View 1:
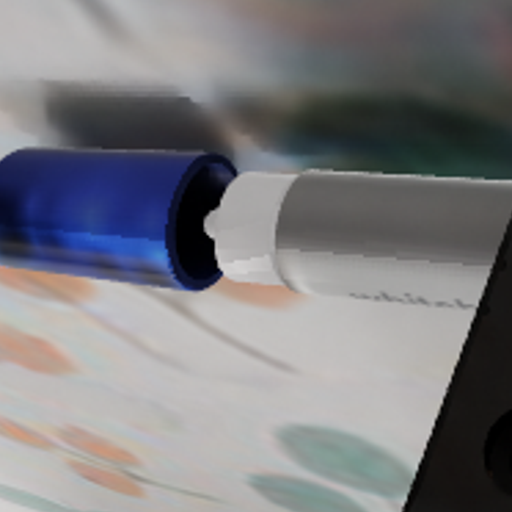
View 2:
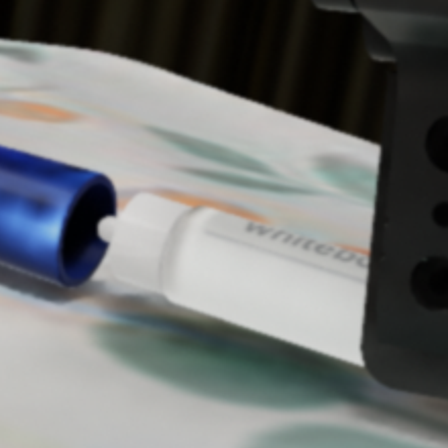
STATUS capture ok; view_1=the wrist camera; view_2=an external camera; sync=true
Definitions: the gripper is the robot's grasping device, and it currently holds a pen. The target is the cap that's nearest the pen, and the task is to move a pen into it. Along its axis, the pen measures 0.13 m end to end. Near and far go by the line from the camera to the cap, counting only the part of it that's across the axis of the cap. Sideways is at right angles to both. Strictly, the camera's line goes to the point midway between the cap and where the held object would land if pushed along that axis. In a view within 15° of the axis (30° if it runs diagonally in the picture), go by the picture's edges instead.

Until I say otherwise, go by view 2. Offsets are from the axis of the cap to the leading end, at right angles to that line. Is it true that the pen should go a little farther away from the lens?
No
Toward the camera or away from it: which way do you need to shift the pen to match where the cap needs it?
Toward
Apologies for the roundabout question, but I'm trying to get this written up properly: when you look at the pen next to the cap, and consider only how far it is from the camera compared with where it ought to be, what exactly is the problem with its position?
It's too far from the camera
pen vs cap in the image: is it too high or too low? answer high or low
high
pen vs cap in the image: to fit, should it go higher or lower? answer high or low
low
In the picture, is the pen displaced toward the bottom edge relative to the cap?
No
